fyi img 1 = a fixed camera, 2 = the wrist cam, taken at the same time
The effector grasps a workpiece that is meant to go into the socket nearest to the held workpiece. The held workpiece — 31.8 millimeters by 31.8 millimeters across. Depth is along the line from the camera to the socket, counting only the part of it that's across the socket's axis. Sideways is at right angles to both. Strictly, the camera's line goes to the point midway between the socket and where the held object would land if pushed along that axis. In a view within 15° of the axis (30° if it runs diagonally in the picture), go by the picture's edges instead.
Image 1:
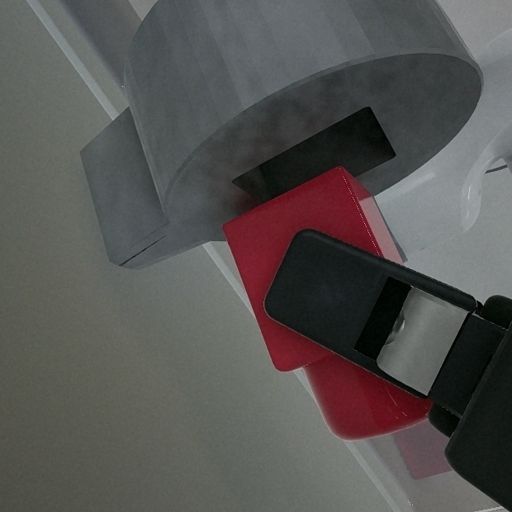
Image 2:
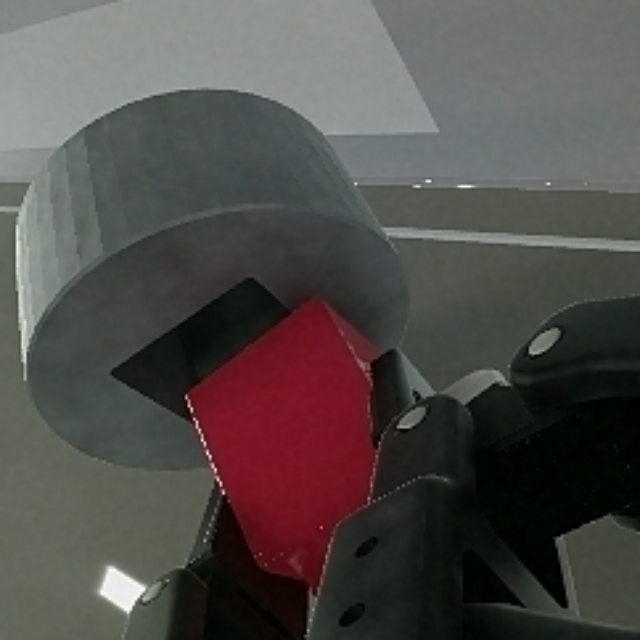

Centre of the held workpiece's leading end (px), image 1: (298, 208)
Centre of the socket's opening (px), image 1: (317, 168)
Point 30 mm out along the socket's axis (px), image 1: (368, 281)
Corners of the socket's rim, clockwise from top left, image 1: (229, 181), (369, 104), (397, 156), (279, 214)
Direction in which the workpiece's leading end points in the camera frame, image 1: [-0.30, -0.90, 0.30]
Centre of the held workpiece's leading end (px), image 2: (292, 377)
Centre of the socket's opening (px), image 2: (227, 363)
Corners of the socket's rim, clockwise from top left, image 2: (106, 373), (250, 275), (337, 353), (210, 433)
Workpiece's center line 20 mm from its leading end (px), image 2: (333, 457)
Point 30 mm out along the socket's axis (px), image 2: (274, 496)
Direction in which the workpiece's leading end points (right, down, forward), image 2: [-0.40, -0.61, 0.68]
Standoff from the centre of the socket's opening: 4.0 mm
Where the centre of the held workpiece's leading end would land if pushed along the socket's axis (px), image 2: (285, 362)
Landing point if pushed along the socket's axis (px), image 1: (292, 194)
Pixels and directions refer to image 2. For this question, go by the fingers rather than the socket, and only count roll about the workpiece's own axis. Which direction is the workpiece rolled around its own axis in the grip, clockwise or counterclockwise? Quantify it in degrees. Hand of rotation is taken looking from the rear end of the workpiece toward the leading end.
0°
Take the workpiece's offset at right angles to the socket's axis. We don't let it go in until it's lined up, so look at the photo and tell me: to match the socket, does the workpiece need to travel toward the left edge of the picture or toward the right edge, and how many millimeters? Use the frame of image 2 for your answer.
Toward the left edge, 10.8 mm
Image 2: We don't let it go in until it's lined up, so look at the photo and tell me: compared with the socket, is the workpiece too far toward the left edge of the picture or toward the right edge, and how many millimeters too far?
Toward the right edge, 10.8 mm
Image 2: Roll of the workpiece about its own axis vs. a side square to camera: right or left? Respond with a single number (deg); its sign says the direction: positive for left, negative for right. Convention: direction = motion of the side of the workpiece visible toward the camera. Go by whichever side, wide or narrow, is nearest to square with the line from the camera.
17
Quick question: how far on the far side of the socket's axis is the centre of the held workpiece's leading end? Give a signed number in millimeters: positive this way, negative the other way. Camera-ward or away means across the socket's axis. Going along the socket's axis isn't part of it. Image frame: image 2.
6.0
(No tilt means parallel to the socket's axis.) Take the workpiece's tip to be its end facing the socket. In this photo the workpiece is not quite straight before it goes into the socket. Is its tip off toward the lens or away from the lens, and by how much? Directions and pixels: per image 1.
Toward the lens, 4°
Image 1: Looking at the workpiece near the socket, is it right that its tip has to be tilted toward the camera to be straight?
No
